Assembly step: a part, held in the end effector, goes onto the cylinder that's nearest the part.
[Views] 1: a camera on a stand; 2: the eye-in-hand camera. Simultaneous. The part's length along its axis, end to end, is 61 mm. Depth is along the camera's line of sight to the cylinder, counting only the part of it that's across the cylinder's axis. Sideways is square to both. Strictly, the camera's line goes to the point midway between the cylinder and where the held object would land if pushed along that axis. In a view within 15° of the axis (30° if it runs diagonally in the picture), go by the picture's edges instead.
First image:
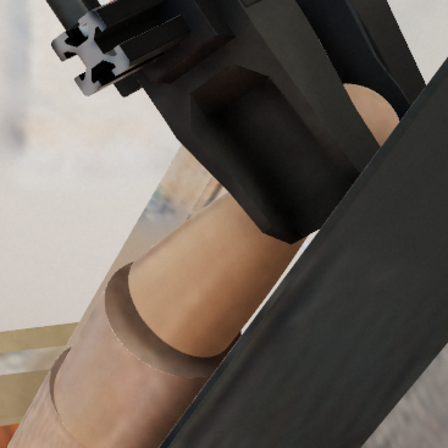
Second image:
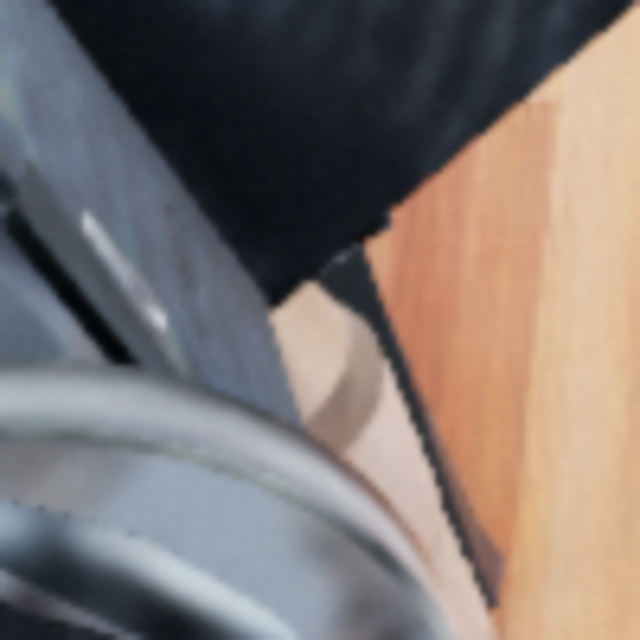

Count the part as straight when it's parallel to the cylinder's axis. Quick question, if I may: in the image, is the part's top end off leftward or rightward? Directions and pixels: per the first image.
It is off 10.9° rightward.

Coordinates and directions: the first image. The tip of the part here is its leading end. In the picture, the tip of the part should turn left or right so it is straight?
right

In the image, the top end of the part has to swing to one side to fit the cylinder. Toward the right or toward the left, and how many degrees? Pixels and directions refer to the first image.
Toward the left, 10.9°

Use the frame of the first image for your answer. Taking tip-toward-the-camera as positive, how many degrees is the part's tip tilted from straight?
7.1 degrees
